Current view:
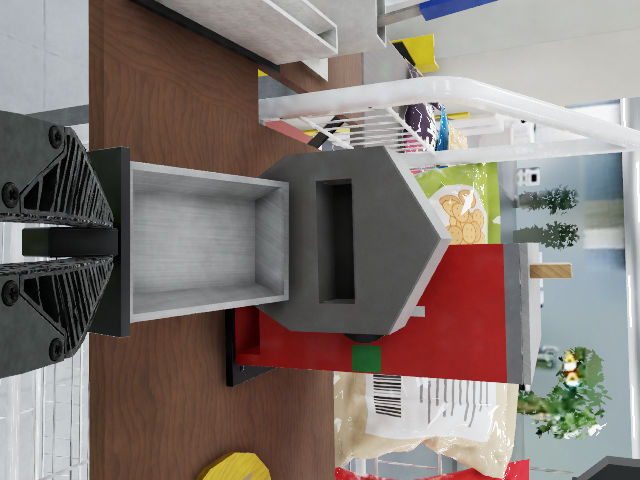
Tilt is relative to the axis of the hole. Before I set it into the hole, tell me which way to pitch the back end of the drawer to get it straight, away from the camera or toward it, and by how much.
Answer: Toward the camera by 12°
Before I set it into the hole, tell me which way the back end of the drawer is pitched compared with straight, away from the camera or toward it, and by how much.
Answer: Away from the camera by 12°
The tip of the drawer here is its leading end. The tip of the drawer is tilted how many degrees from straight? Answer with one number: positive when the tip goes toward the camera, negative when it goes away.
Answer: +12°
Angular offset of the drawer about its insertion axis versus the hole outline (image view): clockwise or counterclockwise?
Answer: clockwise
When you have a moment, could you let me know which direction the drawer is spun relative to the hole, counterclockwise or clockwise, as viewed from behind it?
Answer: Clockwise
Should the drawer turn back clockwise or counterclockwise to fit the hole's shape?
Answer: counterclockwise
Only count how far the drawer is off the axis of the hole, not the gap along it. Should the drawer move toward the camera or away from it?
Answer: toward
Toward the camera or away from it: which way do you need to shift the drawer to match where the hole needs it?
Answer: Toward
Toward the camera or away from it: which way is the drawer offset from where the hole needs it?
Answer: Away
